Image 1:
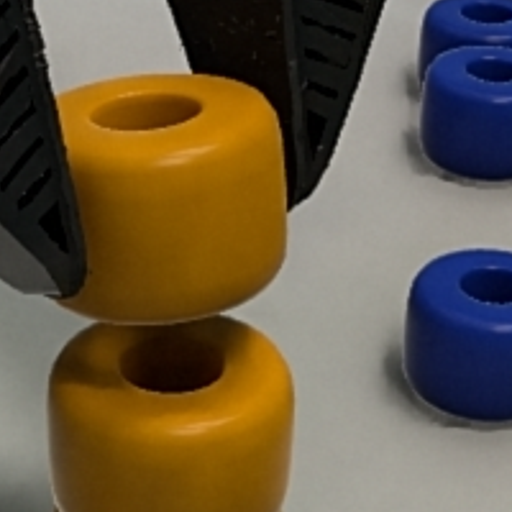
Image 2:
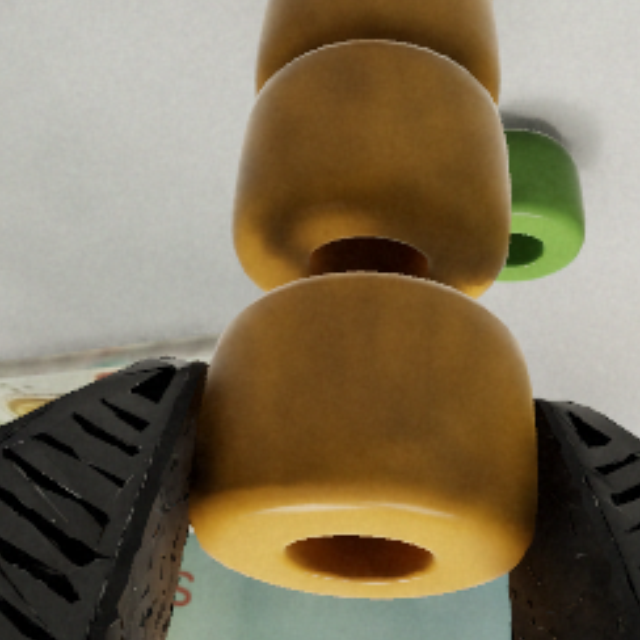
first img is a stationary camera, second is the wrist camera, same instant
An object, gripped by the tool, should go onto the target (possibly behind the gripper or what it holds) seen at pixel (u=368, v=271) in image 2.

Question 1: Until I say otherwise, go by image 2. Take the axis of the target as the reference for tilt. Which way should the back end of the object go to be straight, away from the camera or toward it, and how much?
Away from the camera, 8.0 degrees.

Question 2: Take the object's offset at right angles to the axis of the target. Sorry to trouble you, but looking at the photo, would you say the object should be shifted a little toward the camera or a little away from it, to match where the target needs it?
away

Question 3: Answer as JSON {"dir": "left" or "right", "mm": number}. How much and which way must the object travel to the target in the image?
{"dir": "left", "mm": 0.6}
